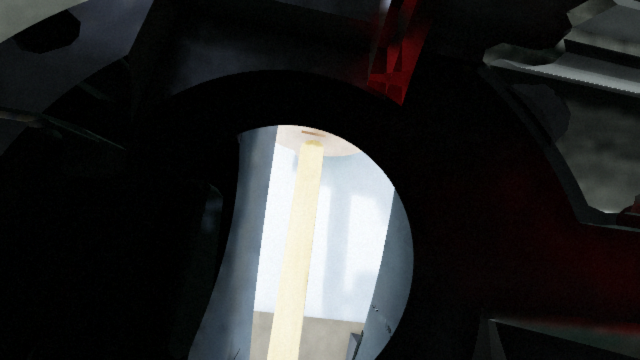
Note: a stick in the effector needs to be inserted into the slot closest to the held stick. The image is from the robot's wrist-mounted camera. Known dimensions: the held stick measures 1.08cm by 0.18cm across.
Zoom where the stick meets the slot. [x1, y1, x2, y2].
[270, 70, 400, 200]
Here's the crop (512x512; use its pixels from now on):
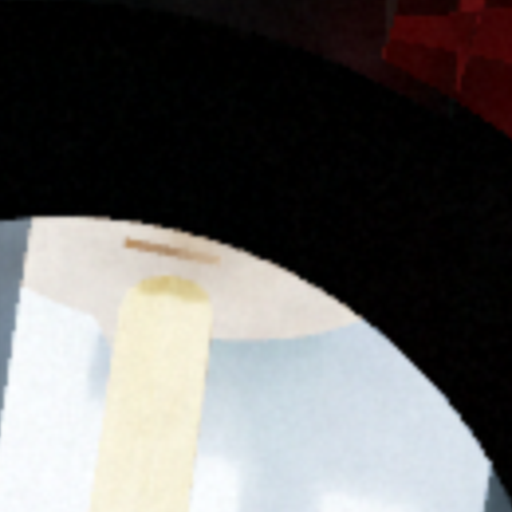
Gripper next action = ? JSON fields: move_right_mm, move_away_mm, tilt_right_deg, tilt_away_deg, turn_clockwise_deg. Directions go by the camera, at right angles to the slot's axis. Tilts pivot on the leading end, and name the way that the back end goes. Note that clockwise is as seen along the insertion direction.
{"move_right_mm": -0.4, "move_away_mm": -0.2, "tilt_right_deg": -1, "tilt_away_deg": 2, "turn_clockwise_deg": 15}
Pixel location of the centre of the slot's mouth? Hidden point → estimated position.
[172, 252]
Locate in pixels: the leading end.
[172, 278]
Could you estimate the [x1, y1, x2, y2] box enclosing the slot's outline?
[123, 237, 223, 266]
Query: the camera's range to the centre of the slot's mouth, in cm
10.4 cm
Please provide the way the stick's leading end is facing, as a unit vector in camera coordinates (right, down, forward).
[0.12, -0.95, 0.27]
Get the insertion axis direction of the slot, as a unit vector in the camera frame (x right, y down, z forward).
[0.15, -0.96, 0.24]
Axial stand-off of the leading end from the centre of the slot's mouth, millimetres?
3.3 mm
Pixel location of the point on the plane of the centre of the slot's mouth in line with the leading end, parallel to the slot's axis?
[176, 253]
